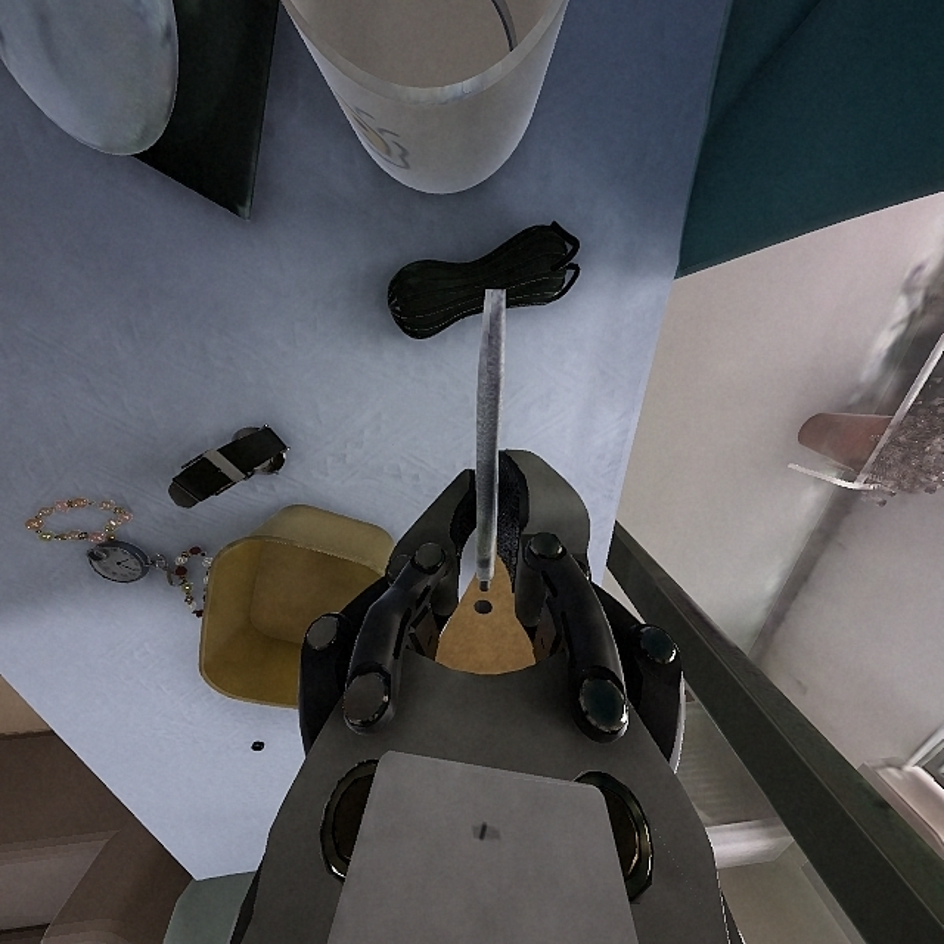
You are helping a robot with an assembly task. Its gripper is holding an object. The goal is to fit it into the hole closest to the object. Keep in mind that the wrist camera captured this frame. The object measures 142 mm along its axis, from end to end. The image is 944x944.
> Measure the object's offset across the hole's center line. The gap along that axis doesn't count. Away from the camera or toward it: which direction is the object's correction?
Away from the camera.
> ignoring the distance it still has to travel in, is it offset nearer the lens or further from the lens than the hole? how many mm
nearer the lens, 3.8 mm
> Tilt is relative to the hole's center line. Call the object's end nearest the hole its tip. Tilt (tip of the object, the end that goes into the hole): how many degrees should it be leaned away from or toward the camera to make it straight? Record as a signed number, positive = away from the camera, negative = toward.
-9°
